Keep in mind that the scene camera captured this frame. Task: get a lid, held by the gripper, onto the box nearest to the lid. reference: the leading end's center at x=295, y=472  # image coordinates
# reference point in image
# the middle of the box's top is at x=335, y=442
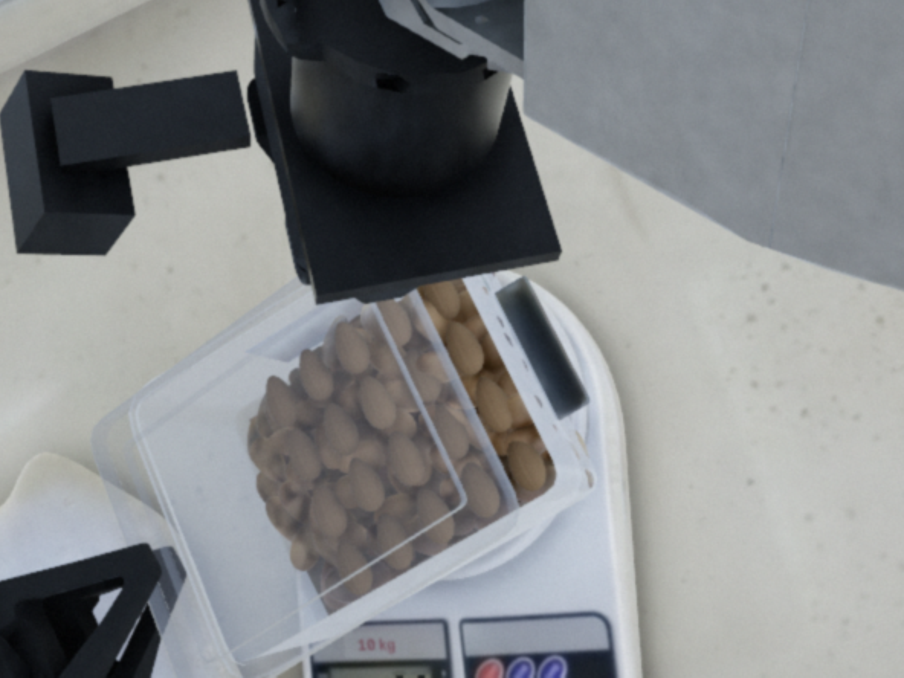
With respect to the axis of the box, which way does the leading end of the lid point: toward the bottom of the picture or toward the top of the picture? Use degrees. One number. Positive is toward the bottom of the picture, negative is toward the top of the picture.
-4

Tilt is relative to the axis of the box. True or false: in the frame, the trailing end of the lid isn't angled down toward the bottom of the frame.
False
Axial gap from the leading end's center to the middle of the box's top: 21 mm
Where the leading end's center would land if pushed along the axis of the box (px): x=319, y=473

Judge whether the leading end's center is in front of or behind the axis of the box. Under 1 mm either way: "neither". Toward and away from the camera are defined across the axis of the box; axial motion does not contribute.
Behind
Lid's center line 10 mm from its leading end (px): x=280, y=473

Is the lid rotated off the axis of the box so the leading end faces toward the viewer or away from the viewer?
Toward

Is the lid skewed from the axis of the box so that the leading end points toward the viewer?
Yes
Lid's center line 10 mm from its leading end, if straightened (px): x=284, y=471

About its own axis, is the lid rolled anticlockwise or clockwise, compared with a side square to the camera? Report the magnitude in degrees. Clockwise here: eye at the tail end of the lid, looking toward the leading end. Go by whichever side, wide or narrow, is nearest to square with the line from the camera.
Anticlockwise, 25°

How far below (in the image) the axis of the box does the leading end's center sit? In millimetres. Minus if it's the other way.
13

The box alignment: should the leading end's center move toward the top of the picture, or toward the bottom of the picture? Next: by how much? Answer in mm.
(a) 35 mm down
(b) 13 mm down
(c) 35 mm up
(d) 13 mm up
d
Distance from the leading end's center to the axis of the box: 14 mm
